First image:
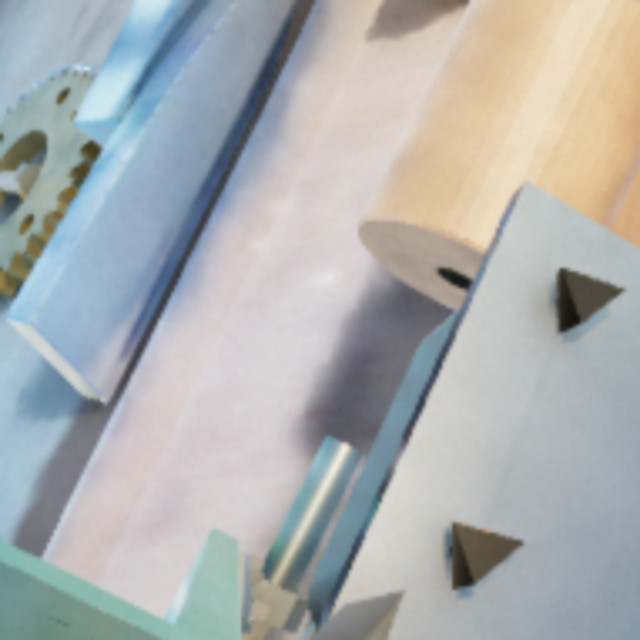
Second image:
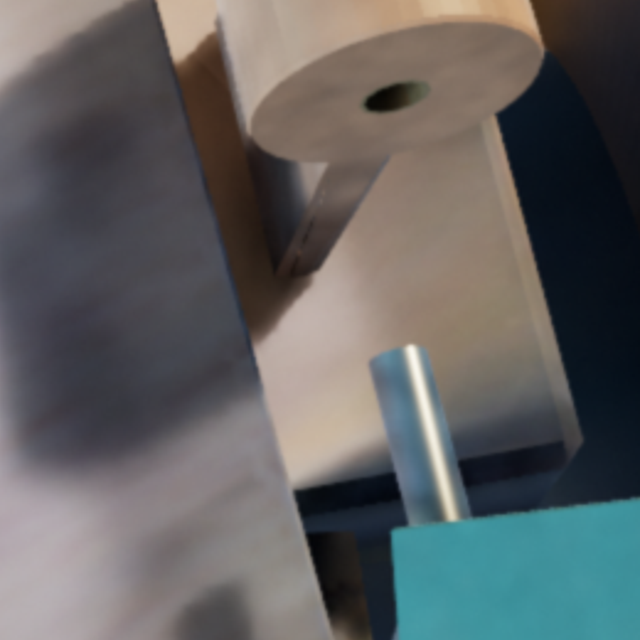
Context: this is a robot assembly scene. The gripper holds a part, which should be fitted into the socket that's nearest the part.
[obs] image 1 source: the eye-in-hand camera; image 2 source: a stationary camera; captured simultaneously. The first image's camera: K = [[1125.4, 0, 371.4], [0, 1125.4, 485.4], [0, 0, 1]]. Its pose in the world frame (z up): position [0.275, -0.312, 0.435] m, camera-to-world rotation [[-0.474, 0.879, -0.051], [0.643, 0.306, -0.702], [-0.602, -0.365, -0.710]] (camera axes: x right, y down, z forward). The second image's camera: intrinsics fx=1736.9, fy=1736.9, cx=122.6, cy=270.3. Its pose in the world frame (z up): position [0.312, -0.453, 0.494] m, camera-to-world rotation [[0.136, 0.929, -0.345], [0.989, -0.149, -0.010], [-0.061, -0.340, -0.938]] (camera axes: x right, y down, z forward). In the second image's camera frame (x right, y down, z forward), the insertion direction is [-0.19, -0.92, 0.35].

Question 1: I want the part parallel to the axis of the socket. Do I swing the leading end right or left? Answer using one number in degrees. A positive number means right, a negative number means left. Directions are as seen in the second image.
0
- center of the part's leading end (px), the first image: [344, 445]
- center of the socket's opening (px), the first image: [458, 279]
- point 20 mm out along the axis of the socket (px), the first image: [395, 406]
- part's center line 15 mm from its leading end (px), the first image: [297, 540]
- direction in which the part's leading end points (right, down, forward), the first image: [0.44, -0.90, 0.09]
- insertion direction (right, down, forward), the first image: [0.44, -0.89, 0.09]
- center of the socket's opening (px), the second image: [395, 97]
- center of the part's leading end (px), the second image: [397, 356]
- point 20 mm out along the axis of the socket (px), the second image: [443, 272]
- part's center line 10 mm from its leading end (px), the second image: [422, 451]
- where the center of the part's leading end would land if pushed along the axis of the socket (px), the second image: [333, 112]
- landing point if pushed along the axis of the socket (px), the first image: [428, 276]
